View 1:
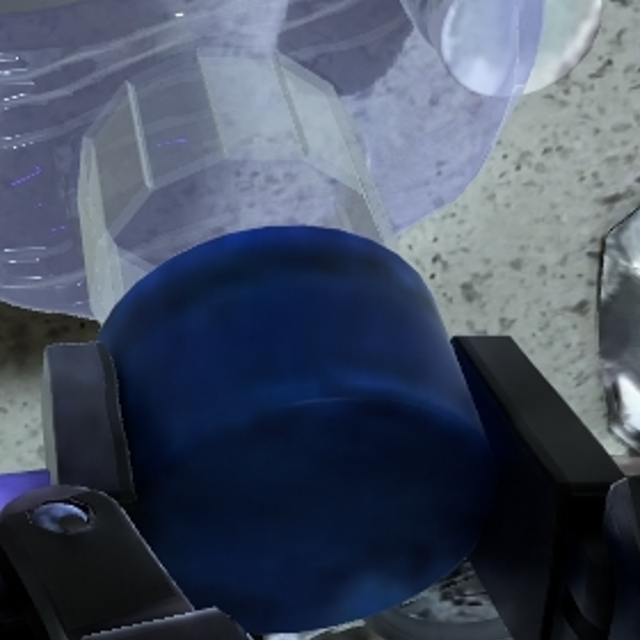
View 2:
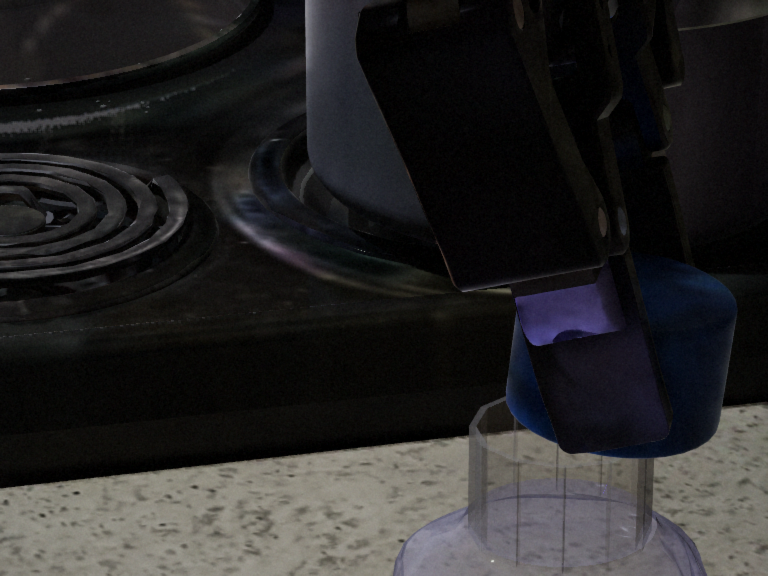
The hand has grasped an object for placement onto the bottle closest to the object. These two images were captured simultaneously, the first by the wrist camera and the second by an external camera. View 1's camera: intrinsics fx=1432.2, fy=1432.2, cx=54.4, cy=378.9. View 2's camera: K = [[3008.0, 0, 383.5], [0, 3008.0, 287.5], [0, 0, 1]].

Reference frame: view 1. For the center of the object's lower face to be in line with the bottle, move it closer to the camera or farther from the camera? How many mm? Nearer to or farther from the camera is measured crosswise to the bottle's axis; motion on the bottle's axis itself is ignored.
Closer, 9.6 mm

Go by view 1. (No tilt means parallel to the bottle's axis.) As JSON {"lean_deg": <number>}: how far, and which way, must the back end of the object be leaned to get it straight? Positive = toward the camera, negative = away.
{"lean_deg": 6.0}

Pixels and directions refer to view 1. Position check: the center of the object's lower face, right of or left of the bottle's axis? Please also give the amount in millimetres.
0.0 mm
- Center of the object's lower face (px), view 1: (261, 352)
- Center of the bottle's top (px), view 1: (242, 278)
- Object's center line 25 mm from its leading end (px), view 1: (302, 518)
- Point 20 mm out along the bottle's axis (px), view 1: (271, 392)
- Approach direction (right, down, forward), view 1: [-0.06, -0.66, 0.75]
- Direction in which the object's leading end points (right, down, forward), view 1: [-0.08, -0.73, 0.68]
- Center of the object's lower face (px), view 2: (611, 413)
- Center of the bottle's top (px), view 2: (561, 427)
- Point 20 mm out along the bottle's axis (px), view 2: (564, 333)
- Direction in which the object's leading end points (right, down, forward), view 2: [-0.10, 0.92, 0.39]
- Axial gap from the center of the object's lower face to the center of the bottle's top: 2.6 mm
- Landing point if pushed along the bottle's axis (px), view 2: (610, 425)
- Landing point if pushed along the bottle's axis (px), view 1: (258, 338)

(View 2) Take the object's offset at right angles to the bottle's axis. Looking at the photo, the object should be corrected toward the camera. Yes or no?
Yes

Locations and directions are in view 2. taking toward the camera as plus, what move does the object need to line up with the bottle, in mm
+1.3 mm
